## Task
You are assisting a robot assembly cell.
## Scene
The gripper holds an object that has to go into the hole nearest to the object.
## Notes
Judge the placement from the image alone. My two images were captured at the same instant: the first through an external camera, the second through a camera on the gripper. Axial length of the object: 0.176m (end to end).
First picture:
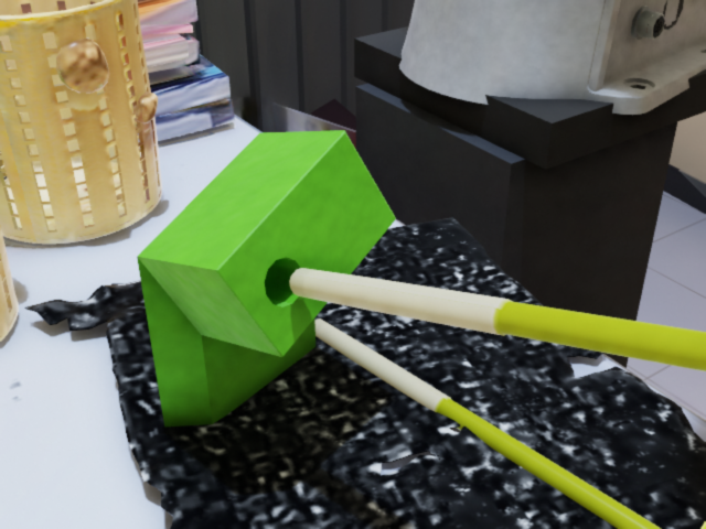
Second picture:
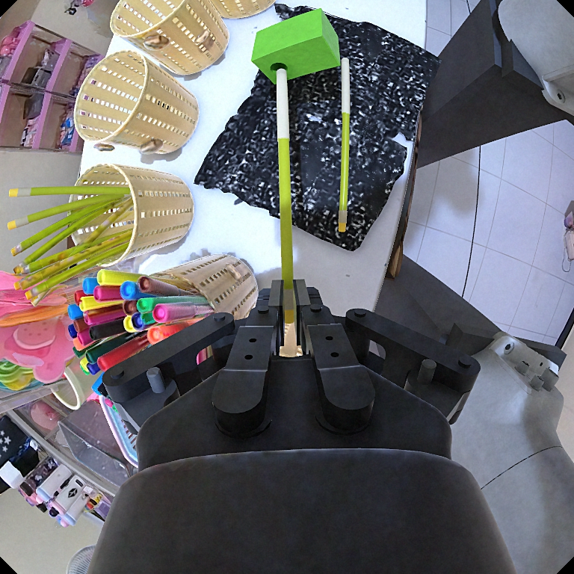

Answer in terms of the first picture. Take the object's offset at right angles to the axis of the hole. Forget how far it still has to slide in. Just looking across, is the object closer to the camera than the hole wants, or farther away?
farther away

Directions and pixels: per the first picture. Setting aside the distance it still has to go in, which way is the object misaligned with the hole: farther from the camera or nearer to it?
Farther

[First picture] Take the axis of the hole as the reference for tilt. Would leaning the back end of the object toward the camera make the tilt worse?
No

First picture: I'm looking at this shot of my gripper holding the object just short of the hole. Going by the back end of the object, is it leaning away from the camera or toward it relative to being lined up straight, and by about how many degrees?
Away from the camera, 5°

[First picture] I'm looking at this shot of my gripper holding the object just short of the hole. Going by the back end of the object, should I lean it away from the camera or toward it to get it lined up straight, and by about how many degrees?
Toward the camera, 5°

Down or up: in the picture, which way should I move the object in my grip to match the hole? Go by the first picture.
down

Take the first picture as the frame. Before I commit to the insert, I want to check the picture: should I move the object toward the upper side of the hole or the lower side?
Move it toward the lower side in the picture.

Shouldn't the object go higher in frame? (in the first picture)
No
